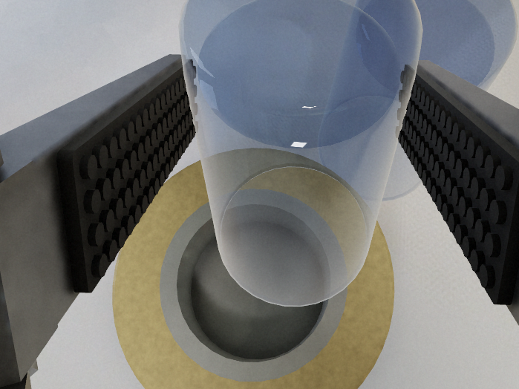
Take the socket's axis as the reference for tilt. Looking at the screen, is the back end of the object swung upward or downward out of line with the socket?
upward

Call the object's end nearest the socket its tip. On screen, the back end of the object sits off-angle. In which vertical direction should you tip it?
Down

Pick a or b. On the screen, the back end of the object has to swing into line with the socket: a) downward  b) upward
a

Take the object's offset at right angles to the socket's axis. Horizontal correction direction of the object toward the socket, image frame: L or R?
L

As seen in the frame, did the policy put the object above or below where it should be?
Above
